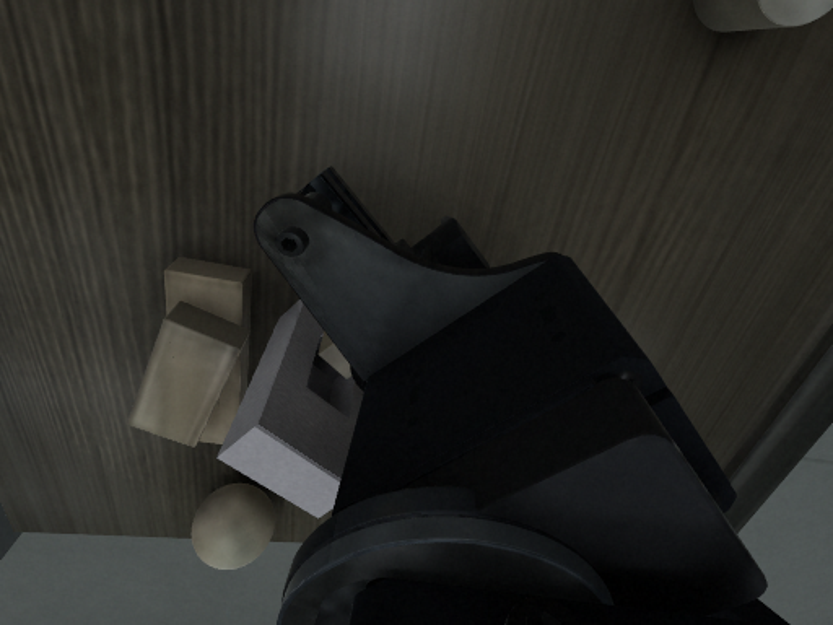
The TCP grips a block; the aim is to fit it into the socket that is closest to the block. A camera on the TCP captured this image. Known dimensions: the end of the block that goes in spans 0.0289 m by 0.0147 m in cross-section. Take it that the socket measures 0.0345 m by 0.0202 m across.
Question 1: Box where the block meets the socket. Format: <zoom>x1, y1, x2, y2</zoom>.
<zoom>230, 290, 430, 490</zoom>
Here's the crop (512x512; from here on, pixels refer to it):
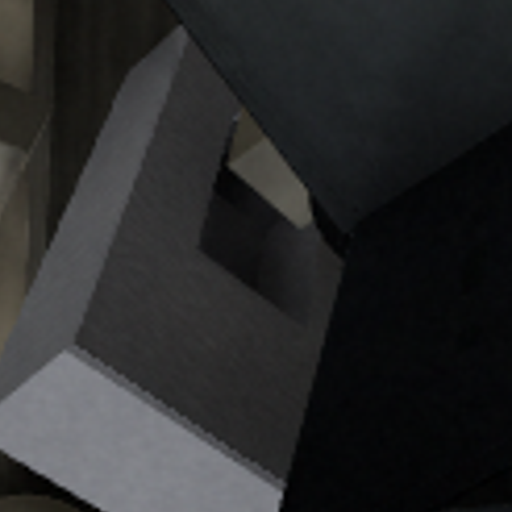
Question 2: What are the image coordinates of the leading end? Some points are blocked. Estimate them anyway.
(275, 138)
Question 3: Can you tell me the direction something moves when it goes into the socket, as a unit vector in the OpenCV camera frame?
[-0.74, 0.59, 0.31]
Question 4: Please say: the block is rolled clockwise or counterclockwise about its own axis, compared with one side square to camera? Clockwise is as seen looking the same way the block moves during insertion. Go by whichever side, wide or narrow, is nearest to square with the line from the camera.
counterclockwise
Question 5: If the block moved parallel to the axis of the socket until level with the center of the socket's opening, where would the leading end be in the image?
(235, 172)
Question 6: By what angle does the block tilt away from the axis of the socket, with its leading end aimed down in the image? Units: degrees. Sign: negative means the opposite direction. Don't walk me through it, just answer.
-4
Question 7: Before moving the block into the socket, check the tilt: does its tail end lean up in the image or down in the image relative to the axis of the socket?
down
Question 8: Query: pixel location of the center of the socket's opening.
(268, 213)
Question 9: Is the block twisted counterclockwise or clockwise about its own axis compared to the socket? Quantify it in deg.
counterclockwise, 1°
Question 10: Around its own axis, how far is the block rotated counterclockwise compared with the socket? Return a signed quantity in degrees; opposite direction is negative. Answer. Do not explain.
1
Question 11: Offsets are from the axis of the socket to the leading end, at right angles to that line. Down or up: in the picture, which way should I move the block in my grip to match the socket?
down
